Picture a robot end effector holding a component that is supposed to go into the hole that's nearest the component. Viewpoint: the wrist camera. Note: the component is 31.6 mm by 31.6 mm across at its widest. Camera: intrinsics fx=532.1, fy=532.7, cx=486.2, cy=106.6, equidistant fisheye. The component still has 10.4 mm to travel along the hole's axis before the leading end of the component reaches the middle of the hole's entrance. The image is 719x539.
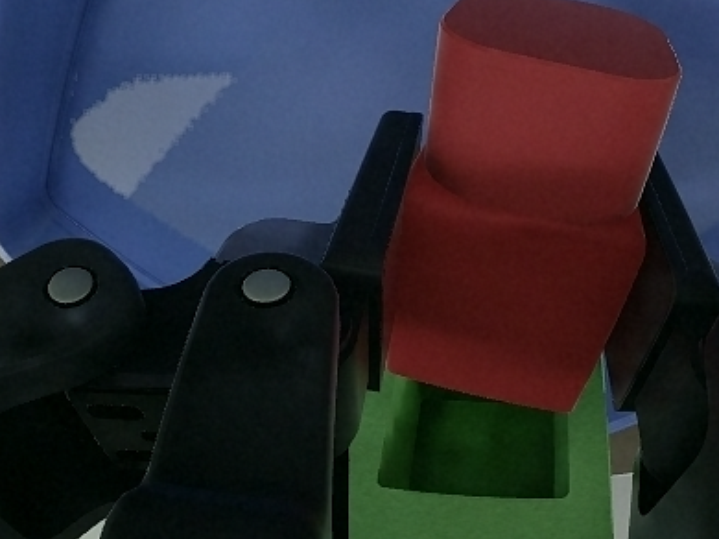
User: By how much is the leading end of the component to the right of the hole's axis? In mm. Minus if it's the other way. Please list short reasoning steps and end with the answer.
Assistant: Leading end at [494, 327], hole at [478, 413]
Gap along the axis ≈ 10.4 mm
Pushed straight in, it lands at [494, 354]
Its miss has a component of 19.9 px to the right
Scale that way ≈ 5.27 px/mm
Offset = 19.9 / 5.27 = 3.8 mm
Final answer: 3.8

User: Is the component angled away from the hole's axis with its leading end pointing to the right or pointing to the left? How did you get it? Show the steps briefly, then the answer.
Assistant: Leading end at [494, 327]
50 mm back along its center line: [554, 75]
If it were straight, that would be at [488, 96]
The difference has a component of 71.1 px to the right
At about 8.01 px/mm, that's 71.1 / 8.01 = 8.9 mm
Its rear end leans asin(8.9 / 50) = 10° that way, so its leading end points to the left
Final answer: Left

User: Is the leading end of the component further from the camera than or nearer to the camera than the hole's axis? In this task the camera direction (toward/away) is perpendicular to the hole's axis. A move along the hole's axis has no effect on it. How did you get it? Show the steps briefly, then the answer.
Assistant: Leading end at [494, 327], hole at [478, 413]
Gap along the axis ≈ 10.4 mm
Pushed straight in, it lands at [494, 354]
Its miss has a component of 58.2 px further from the camera
Scale that way ≈ 4.53 px/mm
Offset = 58.2 / 4.53 = 12.8 mm
Final answer: Further

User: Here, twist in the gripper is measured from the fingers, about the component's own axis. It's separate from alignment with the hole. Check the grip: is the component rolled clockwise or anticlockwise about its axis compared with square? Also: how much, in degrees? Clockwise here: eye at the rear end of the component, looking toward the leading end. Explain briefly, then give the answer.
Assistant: Across its leading end, its midline runs from [410, 306] to [578, 344]
Square in the fingers, that would run from [408, 314] to [577, 336]
So it's rolled about 7° clockwise
Final answer: 7° clockwise

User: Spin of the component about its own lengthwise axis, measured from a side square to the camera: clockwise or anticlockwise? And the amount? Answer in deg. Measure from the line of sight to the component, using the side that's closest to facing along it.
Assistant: 1° anticlockwise

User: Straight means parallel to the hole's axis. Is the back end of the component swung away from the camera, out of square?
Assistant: Yes

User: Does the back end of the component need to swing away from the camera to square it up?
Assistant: No

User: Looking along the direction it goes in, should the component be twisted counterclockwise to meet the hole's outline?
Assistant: Yes.

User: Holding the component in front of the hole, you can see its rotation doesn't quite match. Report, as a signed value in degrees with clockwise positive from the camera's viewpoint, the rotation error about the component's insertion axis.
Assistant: +7 degrees
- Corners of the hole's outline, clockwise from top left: [403, 334], [565, 341], [569, 498], [375, 486]
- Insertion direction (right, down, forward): [0.02, 0.83, 0.56]
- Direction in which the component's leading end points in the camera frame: [-0.15, 0.88, 0.45]
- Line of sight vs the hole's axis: 23°
